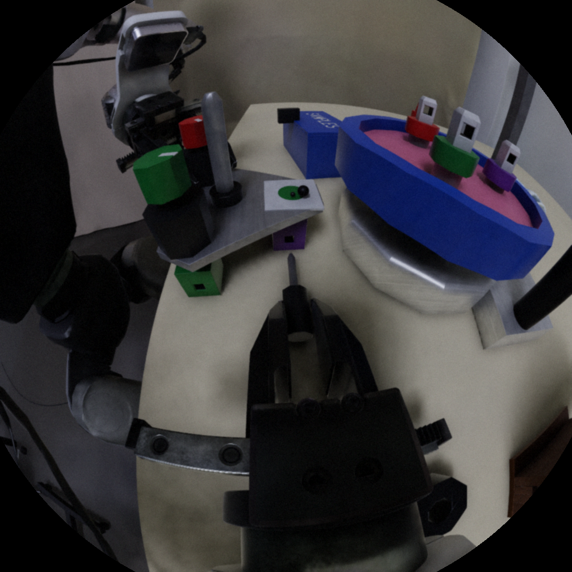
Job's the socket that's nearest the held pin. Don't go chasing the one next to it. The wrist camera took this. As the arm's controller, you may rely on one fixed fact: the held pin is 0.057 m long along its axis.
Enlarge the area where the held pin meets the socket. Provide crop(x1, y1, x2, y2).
crop(230, 210, 330, 310)
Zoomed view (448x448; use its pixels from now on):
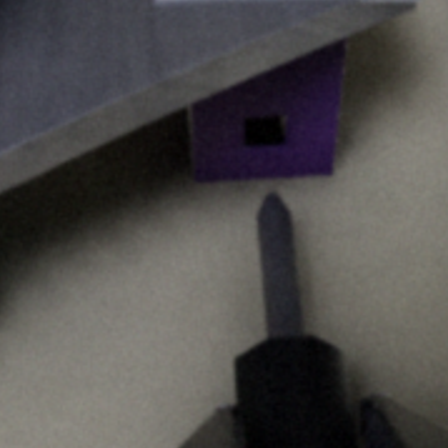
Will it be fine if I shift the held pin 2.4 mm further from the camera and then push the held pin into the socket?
No. That move goes the wrong way. Shift the held pin 2.4 mm nearer to the camera. Then slide it straight in.
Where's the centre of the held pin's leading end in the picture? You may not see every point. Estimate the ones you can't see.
(271, 195)
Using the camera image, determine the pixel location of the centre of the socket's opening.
(265, 134)
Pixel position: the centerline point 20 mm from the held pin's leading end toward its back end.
(283, 307)
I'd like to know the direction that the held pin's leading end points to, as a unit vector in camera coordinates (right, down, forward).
[-0.06, -0.83, 0.56]
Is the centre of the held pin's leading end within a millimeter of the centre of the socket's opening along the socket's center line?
no
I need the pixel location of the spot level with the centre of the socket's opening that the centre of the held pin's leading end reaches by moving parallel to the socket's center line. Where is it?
(265, 145)
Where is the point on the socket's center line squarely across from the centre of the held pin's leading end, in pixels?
(272, 184)
